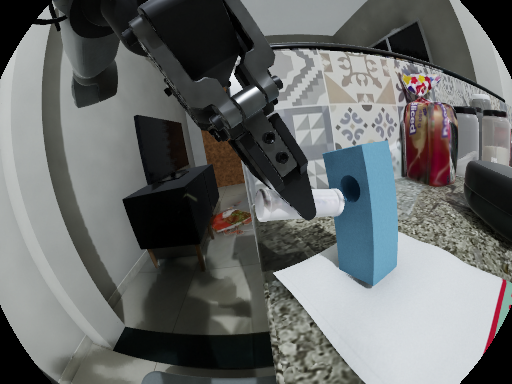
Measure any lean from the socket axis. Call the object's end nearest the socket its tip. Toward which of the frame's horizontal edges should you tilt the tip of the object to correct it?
Toward the top edge
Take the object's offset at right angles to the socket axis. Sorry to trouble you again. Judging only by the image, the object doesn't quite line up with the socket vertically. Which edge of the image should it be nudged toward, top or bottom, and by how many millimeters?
Top, 5.2 mm
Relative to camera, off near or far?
Far
